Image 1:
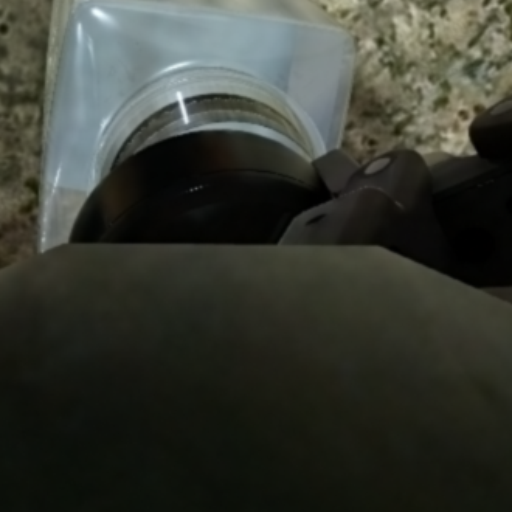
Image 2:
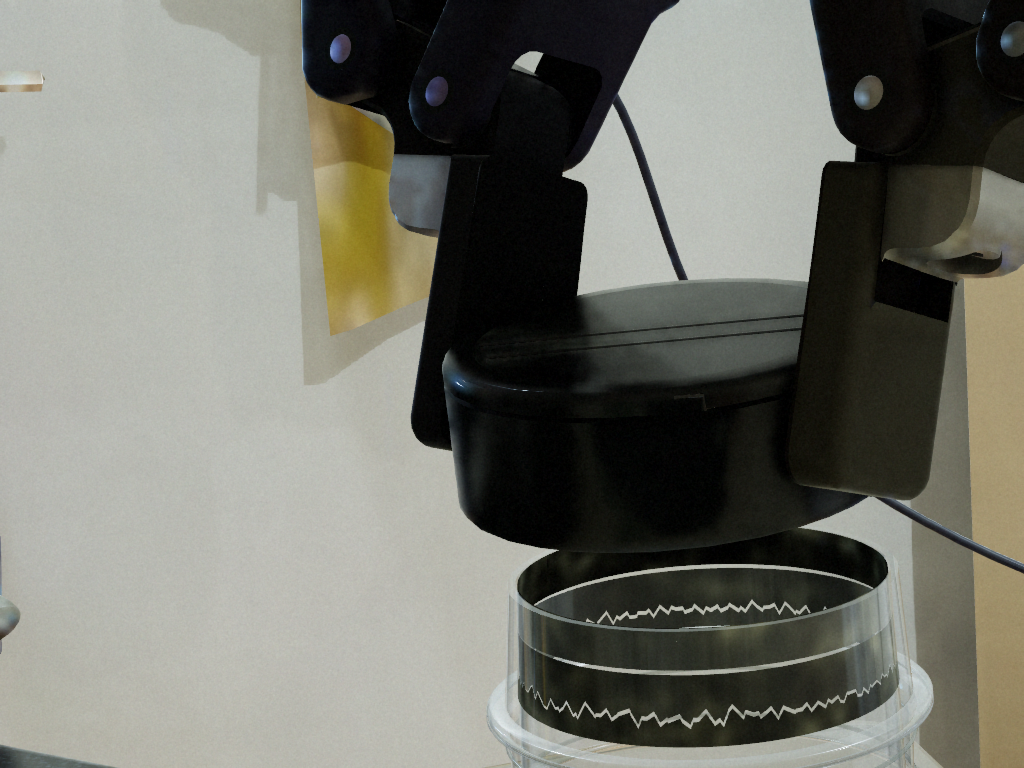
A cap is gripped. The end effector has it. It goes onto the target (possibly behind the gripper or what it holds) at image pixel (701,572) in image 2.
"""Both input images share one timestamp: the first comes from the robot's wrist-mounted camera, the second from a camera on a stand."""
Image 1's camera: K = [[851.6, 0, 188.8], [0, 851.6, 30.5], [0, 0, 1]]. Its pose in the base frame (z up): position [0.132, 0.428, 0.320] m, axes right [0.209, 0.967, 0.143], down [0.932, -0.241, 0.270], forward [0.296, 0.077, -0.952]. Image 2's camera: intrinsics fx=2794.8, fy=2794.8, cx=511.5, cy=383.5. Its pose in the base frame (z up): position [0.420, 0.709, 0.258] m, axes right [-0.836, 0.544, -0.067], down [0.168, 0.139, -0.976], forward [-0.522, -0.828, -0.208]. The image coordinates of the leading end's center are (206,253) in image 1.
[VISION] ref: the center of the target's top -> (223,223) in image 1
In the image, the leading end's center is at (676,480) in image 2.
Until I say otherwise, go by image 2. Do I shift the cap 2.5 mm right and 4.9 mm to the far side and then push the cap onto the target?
Not yet. That move goes the wrong way. Tilt the cap's back end 3° right and 3° to the far side, pivoting on its leading end. Shift the cap 2.5 mm right and 4.9 mm to the near side. Then slide it straight on.
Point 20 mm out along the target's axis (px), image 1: (243,276)
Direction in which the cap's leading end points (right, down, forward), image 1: [-0.18, -0.33, 0.93]
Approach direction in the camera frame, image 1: [-0.14, -0.27, 0.95]
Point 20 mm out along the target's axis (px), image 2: (693,415)
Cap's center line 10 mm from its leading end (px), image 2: (668,403)
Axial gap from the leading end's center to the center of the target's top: 10.7 mm
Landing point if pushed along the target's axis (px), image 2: (681,563)
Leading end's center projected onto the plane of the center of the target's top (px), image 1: (197,227)

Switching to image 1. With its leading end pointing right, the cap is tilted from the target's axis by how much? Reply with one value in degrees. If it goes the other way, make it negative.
-1
